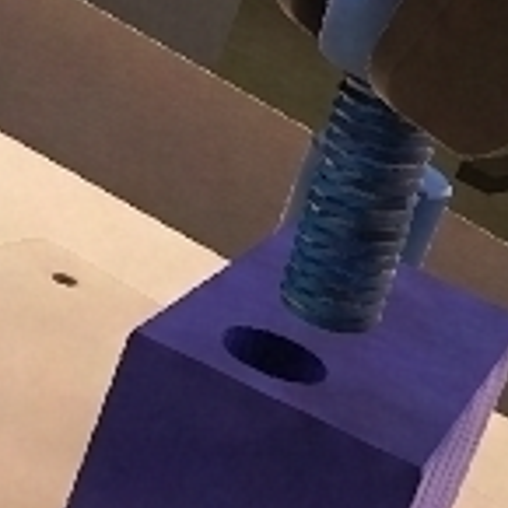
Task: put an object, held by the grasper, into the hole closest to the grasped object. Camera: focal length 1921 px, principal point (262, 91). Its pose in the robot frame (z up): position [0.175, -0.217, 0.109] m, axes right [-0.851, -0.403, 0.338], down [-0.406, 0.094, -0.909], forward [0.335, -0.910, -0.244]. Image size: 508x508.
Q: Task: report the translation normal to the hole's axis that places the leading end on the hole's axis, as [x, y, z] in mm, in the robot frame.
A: [3.2, -1.3, 0.0]
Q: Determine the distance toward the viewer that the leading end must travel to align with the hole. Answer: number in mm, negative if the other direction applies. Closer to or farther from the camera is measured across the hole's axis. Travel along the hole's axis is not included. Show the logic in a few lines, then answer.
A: Leading end at (328, 308), hole at (273, 354)
Gap along the axis ≈ 6.1 mm
Pushed straight in, it lands at (301, 376)
Its miss has a component of 10.3 px toward the viewer
Scale that way ≈ 4.69 px/mm
Offset = 10.3 / 4.69 = 2.2 mm
So: -2.2
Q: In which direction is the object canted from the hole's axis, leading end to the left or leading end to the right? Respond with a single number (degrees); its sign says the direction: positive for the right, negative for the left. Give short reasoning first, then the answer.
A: Leading end at (328, 308)
10 mm back along its center line: (362, 191)
If it were straight, that would be at (374, 192)
The difference has a component of 11.0 px to the left
At about 13.22 px/mm, that's 11.0 / 13.22 = 0.8 mm
Its top leans asin(0.8 / 10) = 5° that way, so its leading end points to the right
So: 5
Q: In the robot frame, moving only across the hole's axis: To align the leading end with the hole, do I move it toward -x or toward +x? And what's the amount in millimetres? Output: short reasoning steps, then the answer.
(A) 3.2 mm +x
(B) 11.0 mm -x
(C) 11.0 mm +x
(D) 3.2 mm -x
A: Move to the right ≈ -2.7 mm, along [-0.96, -0.28, 0.00]
Move away from the viewer ≈ 2.2 mm, along [0.28, -0.96, 0.00]
x: -2.7 × -0.96 + 2.2 × 0.28 = 3.2 mm
So: A
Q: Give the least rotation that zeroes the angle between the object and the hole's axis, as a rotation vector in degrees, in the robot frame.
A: [5, -3, 0]
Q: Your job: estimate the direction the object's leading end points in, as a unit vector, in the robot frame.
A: [-0.06, -0.10, -0.99]
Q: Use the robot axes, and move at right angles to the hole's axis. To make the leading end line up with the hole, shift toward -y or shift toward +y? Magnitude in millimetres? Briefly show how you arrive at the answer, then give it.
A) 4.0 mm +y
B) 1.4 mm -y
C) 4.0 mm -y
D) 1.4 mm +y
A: Move to the right ≈ -2.7 mm, along [-0.96, -0.28, 0.00]
Move away from the viewer ≈ 2.2 mm, along [0.28, -0.96, 0.00]
y: -2.7 × -0.28 + 2.2 × -0.96 = -1.4 mm
So: B
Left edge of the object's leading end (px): (277, 292)
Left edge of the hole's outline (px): (219, 333)
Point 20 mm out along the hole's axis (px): (362, 126)
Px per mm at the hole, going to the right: 12.6
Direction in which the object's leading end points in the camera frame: [-0.25, 0.92, 0.31]
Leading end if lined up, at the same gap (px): (300, 286)
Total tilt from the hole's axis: 6 degrees
